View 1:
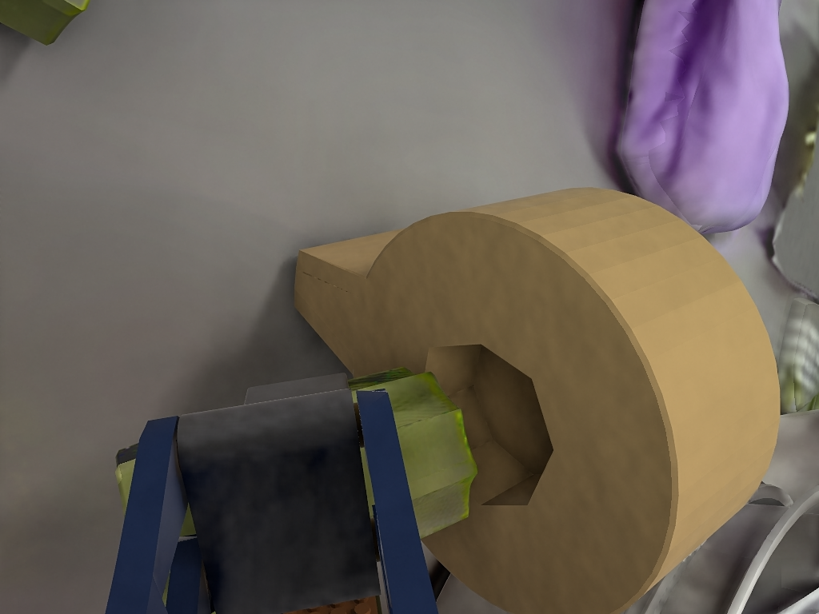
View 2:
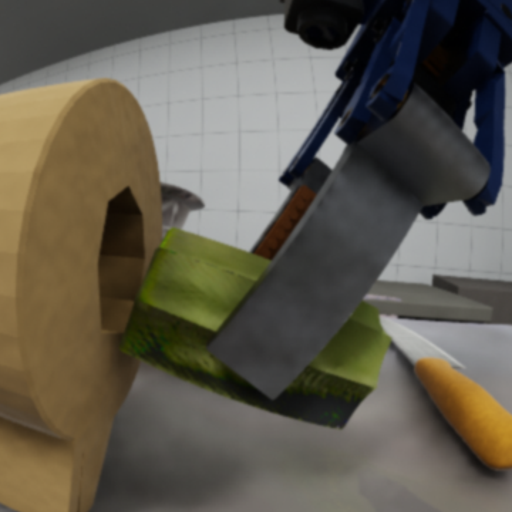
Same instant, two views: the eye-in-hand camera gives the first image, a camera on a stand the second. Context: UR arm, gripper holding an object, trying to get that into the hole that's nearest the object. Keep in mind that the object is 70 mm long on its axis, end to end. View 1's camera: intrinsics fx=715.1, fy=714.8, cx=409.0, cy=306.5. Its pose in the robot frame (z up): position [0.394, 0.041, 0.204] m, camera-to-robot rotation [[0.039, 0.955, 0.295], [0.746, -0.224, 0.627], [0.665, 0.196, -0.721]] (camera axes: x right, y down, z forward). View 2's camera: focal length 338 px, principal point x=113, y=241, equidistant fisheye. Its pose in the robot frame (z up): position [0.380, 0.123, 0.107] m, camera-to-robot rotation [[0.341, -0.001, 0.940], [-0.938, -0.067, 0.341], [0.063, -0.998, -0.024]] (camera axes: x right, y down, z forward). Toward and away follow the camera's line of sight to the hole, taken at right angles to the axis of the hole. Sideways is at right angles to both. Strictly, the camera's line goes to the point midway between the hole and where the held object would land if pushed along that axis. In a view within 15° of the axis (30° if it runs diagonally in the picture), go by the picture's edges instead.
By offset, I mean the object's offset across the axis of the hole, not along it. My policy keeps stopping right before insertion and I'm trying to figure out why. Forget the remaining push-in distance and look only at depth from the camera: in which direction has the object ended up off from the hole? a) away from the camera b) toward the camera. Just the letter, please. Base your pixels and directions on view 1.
a
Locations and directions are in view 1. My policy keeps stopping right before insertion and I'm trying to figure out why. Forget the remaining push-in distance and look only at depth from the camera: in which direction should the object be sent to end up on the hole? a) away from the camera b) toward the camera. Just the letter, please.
b
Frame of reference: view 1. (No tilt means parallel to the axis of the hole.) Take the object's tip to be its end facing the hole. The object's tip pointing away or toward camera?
toward
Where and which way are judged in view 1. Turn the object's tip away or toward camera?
away
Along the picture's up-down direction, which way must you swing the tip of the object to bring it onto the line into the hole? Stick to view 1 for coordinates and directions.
Upward
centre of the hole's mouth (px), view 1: x=478, y=422
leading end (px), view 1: x=439, y=437
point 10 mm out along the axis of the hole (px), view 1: x=448, y=437
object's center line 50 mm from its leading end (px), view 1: x=232, y=507
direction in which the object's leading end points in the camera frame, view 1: [0.90, -0.23, 0.37]
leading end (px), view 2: x=146, y=289
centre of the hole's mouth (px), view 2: x=124, y=263
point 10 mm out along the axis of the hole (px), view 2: x=159, y=266
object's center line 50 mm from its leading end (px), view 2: x=301, y=349
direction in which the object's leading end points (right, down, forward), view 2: [-0.90, -0.35, 0.25]
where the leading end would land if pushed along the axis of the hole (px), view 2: x=127, y=287
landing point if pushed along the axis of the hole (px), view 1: x=456, y=429
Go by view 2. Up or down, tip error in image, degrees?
Up 15.9°
